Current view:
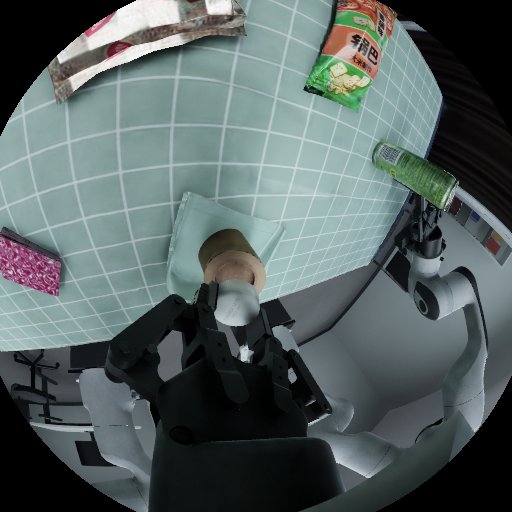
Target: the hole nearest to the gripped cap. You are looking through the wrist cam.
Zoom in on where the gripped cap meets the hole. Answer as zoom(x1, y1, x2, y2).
zoom(170, 220, 270, 320)
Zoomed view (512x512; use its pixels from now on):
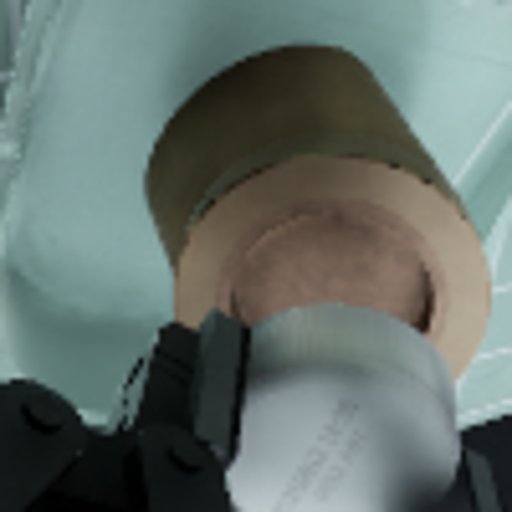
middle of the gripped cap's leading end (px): [336, 400]
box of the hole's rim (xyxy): [231, 212, 433, 391]
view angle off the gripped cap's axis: 40°
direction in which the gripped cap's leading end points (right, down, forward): [-0.03, -0.46, 0.89]
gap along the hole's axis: 40.3 mm
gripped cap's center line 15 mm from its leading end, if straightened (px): [338, 452]
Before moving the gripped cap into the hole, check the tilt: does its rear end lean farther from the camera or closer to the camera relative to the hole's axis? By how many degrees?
farther, 6°
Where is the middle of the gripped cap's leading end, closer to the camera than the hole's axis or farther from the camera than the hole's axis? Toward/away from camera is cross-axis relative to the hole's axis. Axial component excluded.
closer
